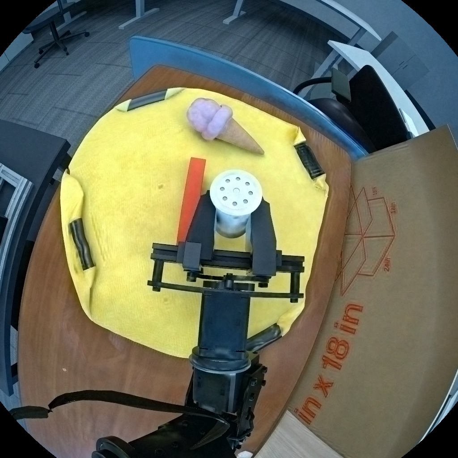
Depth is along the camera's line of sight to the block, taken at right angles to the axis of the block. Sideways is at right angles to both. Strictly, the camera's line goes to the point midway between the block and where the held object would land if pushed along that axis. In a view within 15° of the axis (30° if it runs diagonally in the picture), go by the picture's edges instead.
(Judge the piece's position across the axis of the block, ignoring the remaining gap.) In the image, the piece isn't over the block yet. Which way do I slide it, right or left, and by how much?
Left, 33.9 mm

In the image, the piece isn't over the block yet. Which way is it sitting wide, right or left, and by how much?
Right, 33.9 mm

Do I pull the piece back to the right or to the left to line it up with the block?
left

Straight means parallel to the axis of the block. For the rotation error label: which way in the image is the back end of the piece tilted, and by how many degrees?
Left, 12°

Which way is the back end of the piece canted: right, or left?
It's canted left.

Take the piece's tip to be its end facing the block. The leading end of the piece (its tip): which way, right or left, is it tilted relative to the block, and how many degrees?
Right, 12°

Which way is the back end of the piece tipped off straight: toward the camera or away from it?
The back end is tipped away from the camera.

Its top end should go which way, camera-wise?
Toward the camera.
